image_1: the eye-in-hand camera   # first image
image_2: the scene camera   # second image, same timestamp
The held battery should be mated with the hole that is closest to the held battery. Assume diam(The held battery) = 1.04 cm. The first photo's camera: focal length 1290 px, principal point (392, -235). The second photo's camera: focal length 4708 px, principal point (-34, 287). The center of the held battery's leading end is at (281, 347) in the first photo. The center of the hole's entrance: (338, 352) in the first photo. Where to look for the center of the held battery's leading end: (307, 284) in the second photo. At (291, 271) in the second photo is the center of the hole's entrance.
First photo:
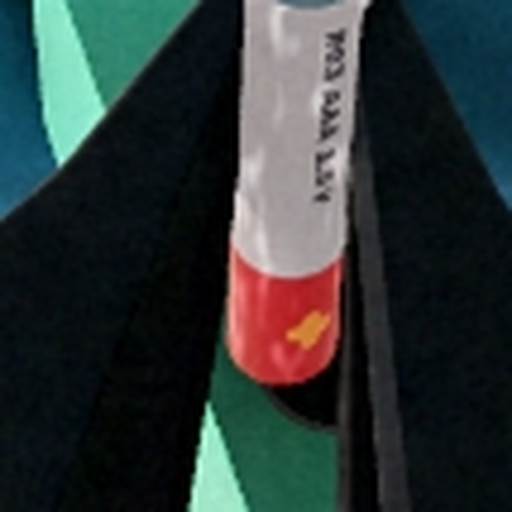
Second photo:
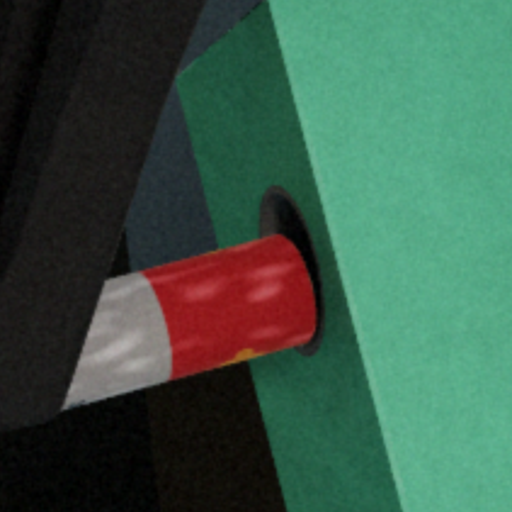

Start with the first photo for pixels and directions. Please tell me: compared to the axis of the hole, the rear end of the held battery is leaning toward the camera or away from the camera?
Away
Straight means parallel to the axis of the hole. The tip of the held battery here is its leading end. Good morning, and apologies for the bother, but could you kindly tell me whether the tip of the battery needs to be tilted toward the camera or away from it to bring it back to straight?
Away
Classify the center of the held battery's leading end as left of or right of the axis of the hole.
Left
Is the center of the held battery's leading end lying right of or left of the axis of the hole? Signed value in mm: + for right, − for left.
-5
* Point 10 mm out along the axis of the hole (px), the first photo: (343, 284)
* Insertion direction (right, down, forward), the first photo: [-0.07, 0.86, 0.51]
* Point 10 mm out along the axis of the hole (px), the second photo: (191, 292)
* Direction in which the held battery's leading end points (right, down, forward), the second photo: [0.94, -0.25, 0.23]
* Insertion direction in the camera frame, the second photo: [0.94, -0.20, 0.26]
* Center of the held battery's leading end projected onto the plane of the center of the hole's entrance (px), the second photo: (312, 283)
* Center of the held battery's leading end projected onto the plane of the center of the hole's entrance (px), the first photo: (281, 350)
